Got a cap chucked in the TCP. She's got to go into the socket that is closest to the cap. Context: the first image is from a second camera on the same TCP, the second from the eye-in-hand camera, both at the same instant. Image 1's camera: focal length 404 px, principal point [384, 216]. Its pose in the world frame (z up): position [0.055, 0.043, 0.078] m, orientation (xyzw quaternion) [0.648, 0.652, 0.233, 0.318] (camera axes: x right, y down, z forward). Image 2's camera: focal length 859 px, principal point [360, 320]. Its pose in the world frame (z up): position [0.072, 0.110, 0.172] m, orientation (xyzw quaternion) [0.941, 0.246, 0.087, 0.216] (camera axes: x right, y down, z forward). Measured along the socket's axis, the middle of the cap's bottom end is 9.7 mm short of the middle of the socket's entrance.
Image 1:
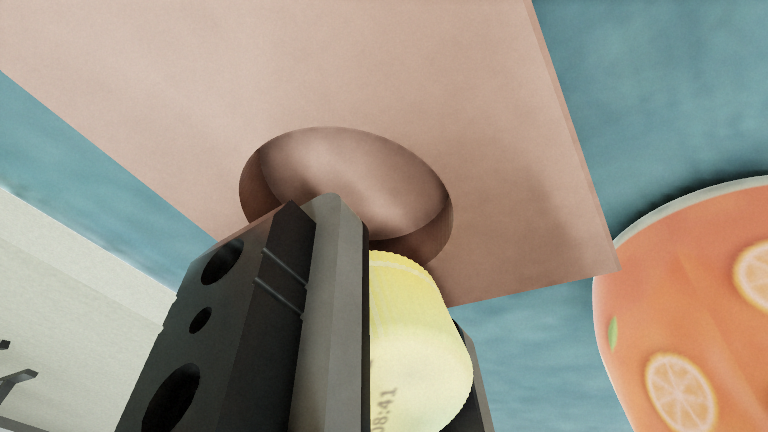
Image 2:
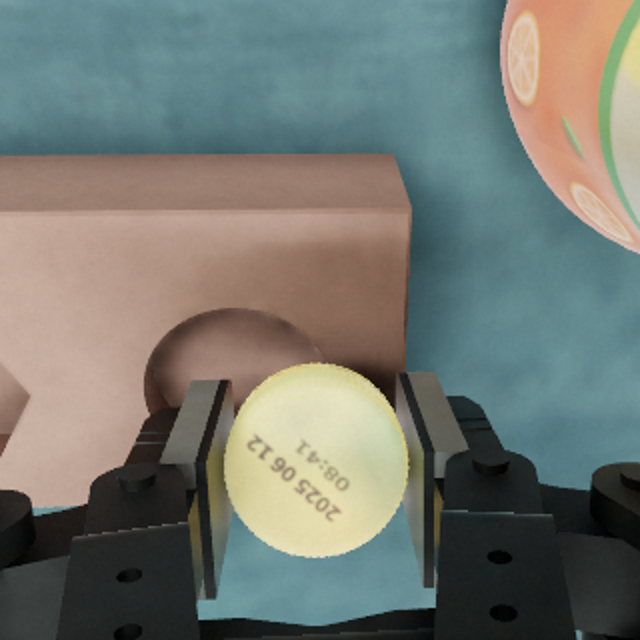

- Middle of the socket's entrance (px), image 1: [345, 217]
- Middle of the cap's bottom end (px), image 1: [354, 321]
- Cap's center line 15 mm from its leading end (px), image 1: [373, 399]
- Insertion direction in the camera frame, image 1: [0.11, -0.71, 0.69]
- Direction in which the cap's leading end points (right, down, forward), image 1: [-0.24, -0.53, 0.82]
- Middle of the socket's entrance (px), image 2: [238, 391]
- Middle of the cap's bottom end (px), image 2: [316, 448]
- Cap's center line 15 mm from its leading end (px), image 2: [316, 466]
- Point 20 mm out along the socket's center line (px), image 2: [229, 455]
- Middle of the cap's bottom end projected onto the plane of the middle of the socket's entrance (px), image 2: [316, 418]
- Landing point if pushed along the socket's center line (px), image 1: [362, 275]
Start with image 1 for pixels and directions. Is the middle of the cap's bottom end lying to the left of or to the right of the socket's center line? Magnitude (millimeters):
Right, 5.1 mm
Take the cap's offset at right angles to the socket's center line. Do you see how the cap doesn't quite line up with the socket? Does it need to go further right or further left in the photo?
It needs to go further left.
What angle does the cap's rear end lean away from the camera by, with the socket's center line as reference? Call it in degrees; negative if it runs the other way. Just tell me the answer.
-17
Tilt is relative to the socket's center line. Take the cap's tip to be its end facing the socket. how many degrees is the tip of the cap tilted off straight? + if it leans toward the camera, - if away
-17°
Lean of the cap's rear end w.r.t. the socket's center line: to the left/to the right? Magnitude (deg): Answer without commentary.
Right, 17°
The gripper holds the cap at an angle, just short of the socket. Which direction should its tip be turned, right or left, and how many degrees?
Right, 17 degrees
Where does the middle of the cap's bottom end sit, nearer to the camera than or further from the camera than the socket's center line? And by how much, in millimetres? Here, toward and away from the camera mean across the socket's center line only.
Further, 14.8 mm
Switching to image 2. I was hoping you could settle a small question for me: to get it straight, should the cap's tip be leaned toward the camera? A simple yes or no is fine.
Yes
